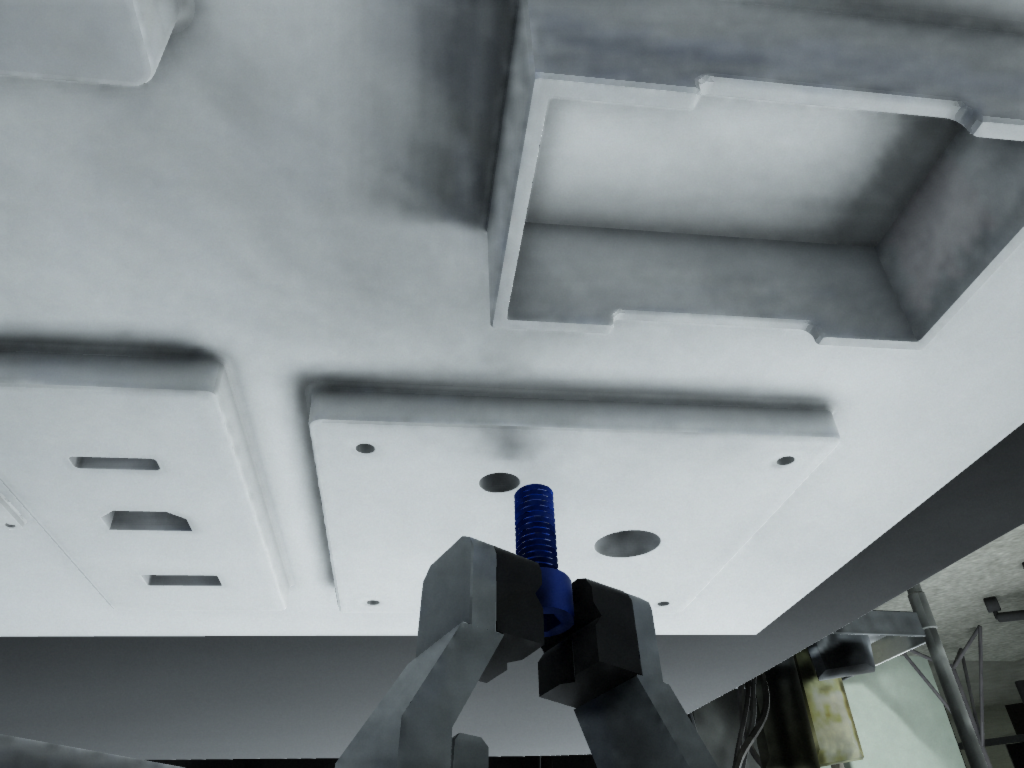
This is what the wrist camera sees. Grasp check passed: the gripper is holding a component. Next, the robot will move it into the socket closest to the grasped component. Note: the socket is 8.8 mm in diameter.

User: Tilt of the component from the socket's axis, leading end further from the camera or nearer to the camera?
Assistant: further
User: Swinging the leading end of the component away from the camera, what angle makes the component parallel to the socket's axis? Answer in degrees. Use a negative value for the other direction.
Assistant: -8
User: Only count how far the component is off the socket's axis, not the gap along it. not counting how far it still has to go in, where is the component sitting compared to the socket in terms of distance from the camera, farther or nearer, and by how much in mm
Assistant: nearer, 8.2 mm
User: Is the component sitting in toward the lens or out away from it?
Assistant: in
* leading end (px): (533, 494)
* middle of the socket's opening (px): (499, 483)
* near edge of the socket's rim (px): (498, 473)
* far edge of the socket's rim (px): (500, 492)
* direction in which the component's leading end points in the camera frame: [-0.02, -0.72, 0.69]
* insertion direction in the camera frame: [-0.04, -0.81, 0.58]
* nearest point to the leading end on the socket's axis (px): (500, 513)
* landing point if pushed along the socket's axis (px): (531, 463)
